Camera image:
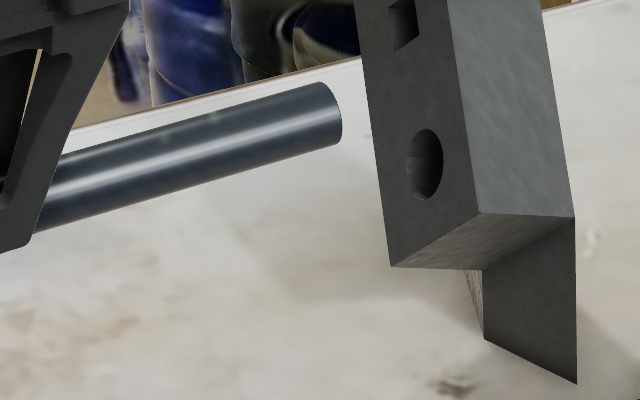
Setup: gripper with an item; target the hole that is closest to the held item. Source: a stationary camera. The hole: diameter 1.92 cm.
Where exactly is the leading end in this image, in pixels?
[327, 112]
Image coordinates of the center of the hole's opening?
[424, 164]
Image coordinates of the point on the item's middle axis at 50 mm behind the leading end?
[155, 162]
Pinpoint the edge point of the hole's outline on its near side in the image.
[443, 165]
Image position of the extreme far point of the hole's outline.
[405, 162]
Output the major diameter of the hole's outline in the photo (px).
71 px
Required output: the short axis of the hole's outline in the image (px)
38 px
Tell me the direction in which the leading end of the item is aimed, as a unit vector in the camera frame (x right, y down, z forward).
[0.88, -0.27, 0.39]
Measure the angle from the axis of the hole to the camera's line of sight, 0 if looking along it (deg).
58°
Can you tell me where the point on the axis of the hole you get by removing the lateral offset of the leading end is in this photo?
[326, 158]
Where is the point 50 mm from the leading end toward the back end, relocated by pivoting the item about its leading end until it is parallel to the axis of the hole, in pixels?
[157, 101]
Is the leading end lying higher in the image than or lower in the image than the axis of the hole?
Higher
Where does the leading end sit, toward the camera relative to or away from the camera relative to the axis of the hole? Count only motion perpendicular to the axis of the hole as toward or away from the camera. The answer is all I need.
Away
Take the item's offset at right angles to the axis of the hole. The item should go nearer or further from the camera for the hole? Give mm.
Nearer, 1.3 mm.
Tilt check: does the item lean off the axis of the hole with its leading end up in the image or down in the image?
Up
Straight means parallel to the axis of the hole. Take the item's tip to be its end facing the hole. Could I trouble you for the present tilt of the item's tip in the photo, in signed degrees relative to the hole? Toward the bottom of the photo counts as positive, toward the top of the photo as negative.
-18°
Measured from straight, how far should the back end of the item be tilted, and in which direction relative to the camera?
5°, toward the camera
